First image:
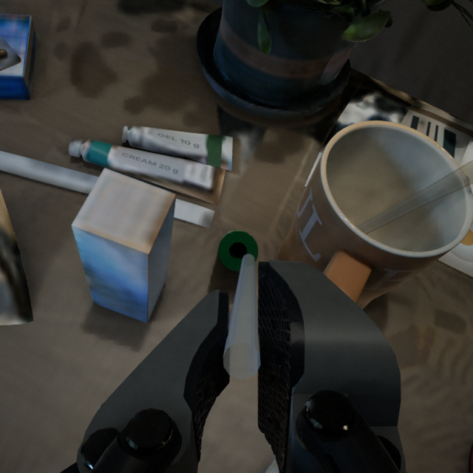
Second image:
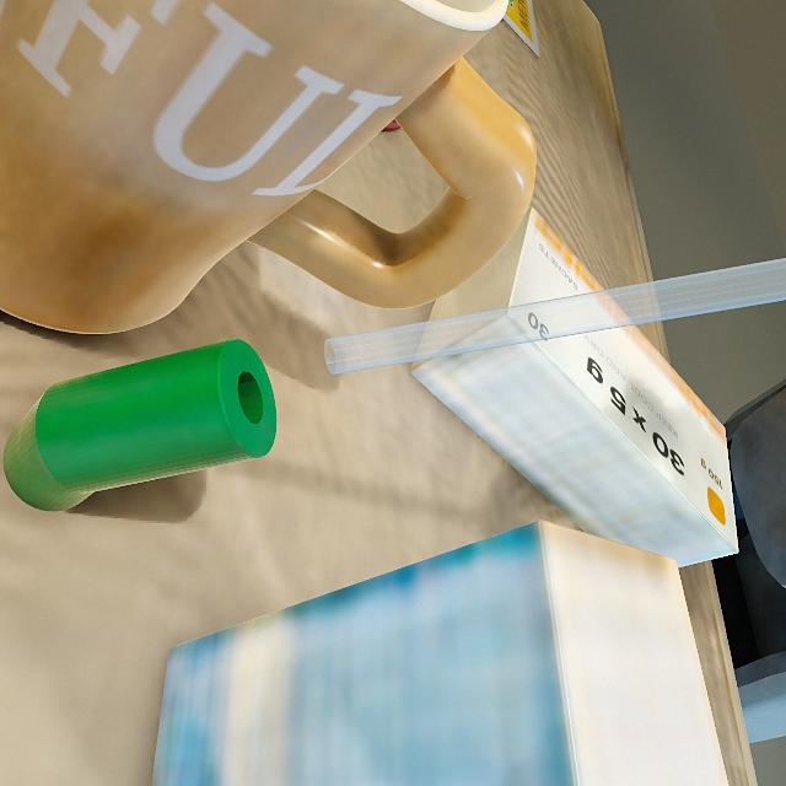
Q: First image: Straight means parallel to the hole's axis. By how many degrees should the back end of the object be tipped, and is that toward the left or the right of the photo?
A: 3.1°, toward the right.
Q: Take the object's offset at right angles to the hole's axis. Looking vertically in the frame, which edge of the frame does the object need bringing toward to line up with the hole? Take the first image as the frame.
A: The top edge
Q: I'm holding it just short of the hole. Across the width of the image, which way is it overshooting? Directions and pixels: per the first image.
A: To the right.
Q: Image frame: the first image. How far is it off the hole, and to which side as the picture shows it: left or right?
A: 6.0 mm to the right
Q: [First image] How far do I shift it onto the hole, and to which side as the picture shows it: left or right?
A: 6.0 mm to the left
